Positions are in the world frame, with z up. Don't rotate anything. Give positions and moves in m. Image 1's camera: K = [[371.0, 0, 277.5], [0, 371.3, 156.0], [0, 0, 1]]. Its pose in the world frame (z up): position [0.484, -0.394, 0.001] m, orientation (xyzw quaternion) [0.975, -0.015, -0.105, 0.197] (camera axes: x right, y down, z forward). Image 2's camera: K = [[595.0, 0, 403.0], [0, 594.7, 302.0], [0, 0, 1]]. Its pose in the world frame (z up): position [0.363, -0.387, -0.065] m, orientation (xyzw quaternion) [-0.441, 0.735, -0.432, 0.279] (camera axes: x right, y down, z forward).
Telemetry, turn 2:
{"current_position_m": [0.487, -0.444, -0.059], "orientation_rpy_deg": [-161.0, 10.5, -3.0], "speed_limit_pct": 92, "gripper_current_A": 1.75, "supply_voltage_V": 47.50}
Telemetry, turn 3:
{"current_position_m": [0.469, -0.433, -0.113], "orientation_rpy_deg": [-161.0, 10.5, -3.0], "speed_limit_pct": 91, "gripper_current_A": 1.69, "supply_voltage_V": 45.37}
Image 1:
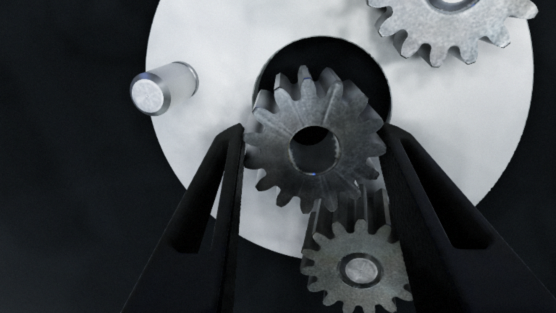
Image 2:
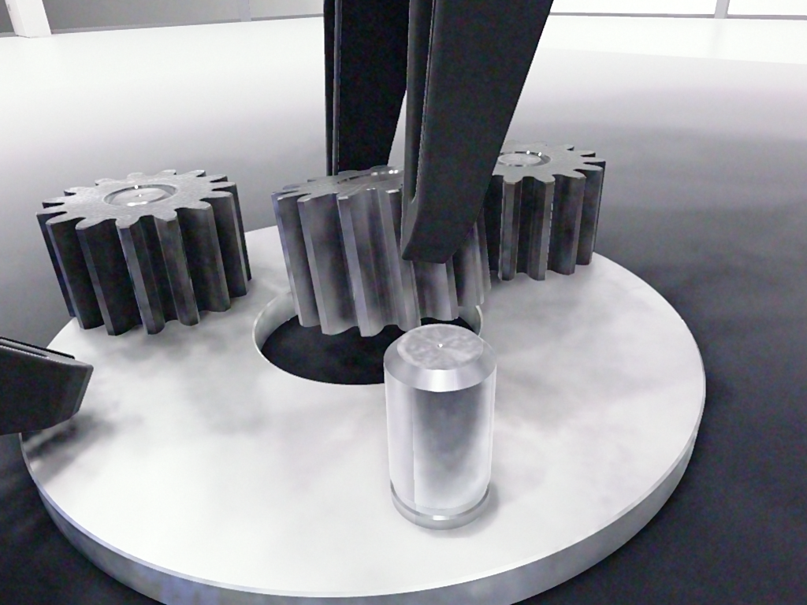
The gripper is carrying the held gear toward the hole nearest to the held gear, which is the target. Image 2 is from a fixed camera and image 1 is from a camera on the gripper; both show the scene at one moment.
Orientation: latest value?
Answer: [-161.0, 10.5, -3.0]

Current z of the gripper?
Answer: -0.113

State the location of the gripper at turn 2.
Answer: [0.487, -0.444, -0.059]
